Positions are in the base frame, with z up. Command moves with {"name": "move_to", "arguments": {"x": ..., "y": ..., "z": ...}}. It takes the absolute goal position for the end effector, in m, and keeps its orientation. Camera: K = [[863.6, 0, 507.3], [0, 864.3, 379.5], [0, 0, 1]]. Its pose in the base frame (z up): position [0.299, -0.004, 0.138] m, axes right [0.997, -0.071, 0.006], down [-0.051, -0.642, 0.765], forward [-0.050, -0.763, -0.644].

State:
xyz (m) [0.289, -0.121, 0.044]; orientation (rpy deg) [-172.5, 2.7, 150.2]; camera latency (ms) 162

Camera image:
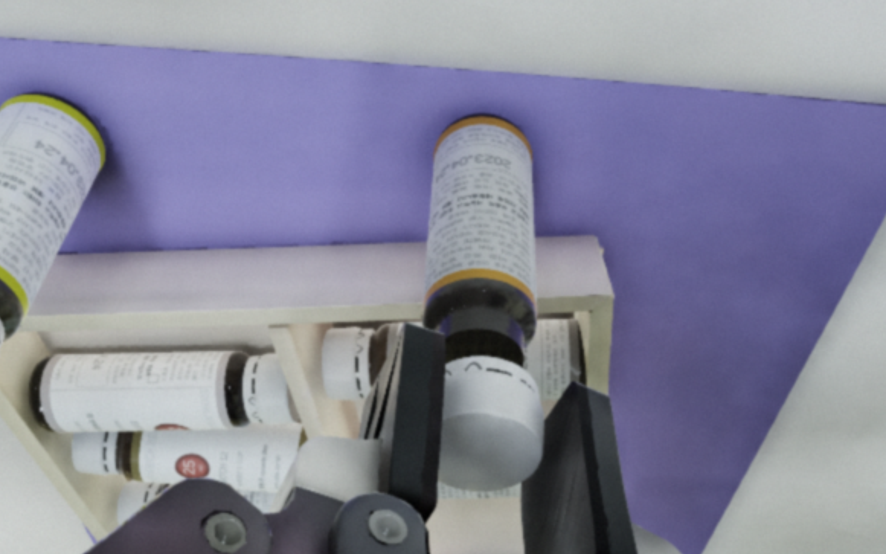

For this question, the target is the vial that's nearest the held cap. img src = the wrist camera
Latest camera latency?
162 ms
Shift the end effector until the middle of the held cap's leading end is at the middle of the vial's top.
{"name": "move_to", "arguments": {"x": 0.287, "y": -0.131, "z": 0.027}}
